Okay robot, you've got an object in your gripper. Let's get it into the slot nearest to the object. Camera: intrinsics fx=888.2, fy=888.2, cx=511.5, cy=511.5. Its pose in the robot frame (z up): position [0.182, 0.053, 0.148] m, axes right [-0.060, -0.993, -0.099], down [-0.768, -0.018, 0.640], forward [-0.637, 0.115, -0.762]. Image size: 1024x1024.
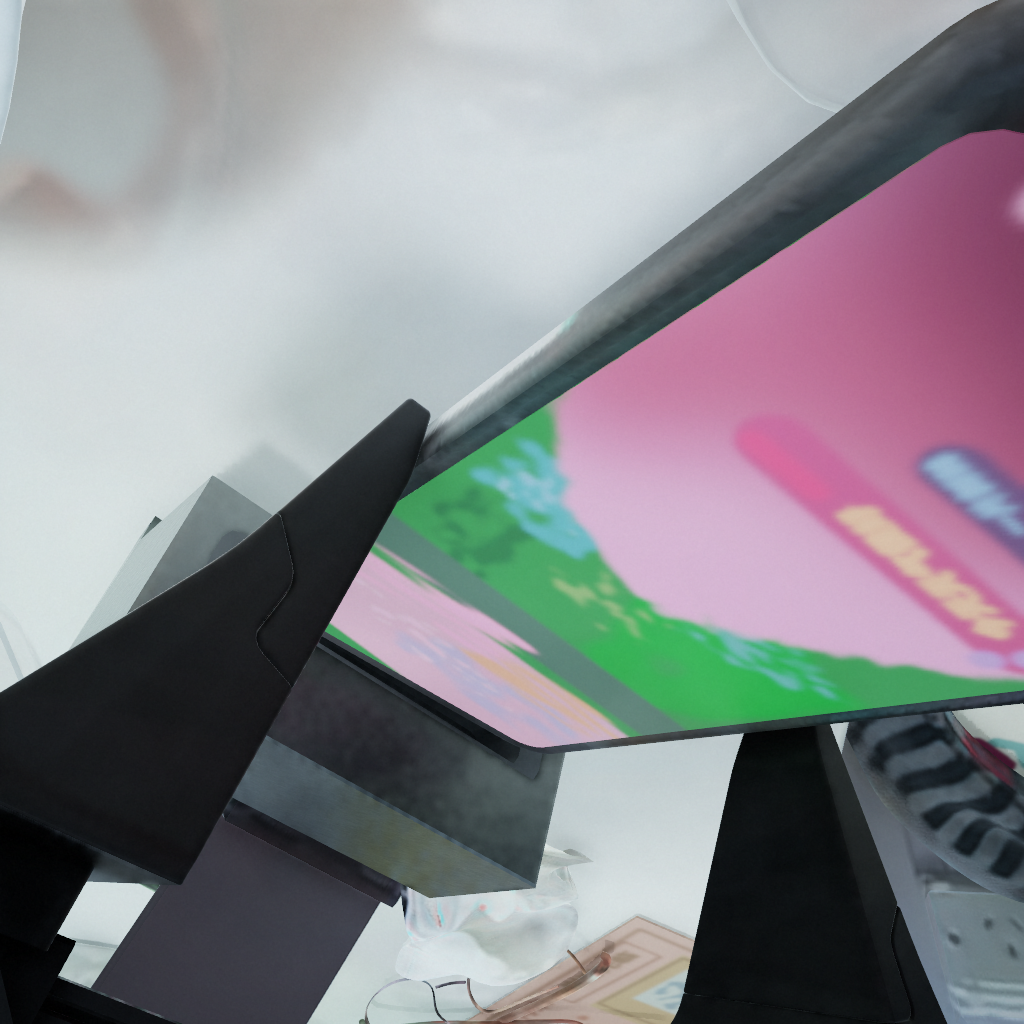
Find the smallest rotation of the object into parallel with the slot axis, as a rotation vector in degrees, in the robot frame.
[7, 5, -5]
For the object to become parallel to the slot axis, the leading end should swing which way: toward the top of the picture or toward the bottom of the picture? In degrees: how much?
down, 2 degrees
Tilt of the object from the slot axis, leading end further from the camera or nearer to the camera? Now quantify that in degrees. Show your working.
If it were straight, the object would be seen about 37° from end-on
It's seen about 27° from end-on
Its tail end leans 37 - 27 = 10° nearer to the camera, so its leading end points further from the camera
=> further, 10 degrees
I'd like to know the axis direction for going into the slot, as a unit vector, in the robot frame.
[-0.66, 0.72, -0.23]
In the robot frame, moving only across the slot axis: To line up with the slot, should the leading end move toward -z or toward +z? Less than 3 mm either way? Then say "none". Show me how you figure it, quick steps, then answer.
Move toward the bottom of the picture ≈ -0.2 mm, along [-0.66, -0.41, 0.63]
Move further from the camera ≈ 0.4 mm, along [-0.36, -0.57, -0.74]
z: -0.2 × 0.63 + 0.4 × -0.74 = -0.4 mm
=> none
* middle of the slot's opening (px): (394, 662)
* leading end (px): (403, 660)
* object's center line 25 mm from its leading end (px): (458, 641)
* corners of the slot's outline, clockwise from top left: (255, 546), (526, 723), (516, 765), (232, 588)
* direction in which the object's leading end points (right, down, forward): [-0.54, 0.28, 0.79]
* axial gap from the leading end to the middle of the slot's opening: 4.0 mm
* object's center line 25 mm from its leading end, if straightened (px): (472, 631)
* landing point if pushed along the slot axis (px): (393, 664)
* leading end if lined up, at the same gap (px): (404, 658)
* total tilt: 10 degrees
